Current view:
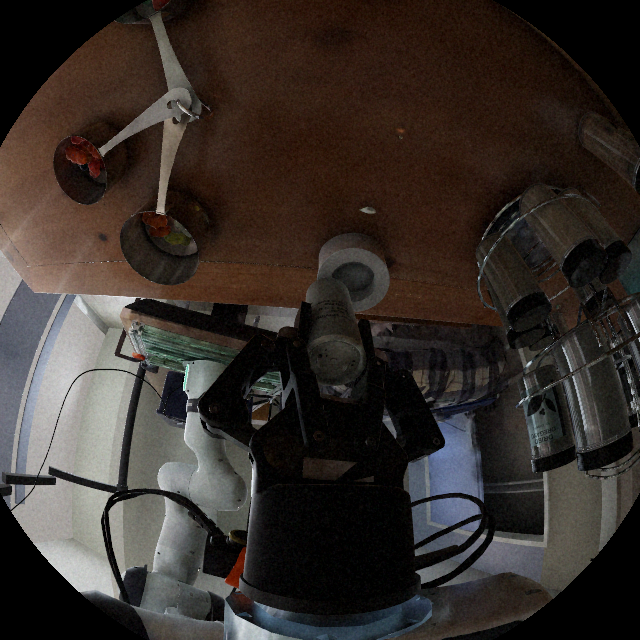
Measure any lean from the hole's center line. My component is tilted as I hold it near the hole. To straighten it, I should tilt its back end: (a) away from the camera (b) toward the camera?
a
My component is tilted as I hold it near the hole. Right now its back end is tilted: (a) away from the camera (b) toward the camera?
b
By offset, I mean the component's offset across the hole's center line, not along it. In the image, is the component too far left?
Yes
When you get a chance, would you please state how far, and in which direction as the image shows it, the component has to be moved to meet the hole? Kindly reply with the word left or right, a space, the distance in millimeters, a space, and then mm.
right 24 mm
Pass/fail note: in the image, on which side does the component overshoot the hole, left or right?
Left
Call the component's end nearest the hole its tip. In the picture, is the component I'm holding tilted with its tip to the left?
Yes
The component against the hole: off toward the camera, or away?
away
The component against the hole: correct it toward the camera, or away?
toward the camera
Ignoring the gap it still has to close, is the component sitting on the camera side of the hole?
No
